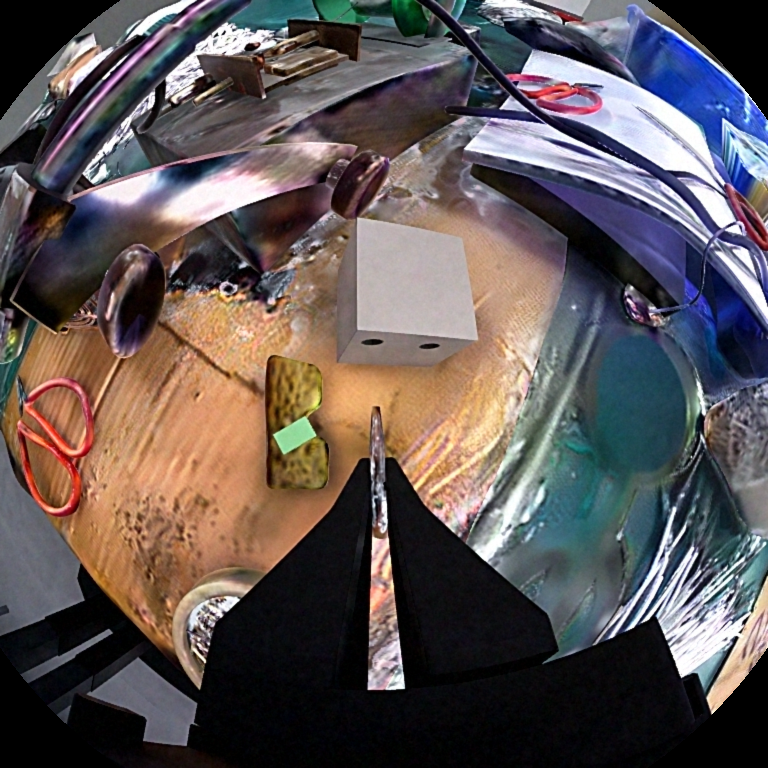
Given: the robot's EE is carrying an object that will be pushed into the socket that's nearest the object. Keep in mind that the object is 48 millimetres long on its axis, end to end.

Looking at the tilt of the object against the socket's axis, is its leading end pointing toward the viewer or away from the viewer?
toward
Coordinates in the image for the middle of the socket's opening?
[372, 342]
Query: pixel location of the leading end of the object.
[375, 406]
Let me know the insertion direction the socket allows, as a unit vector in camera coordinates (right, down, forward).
[-0.04, -0.98, 0.20]
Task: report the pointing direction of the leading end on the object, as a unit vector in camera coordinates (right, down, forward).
[-0.03, -1.00, -0.04]
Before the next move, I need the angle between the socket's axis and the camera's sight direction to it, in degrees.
71°
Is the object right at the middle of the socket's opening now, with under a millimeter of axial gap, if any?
no
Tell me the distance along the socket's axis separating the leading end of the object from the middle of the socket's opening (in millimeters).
23.3 mm
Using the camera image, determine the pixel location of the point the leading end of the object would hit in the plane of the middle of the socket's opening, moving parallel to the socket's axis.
[373, 339]
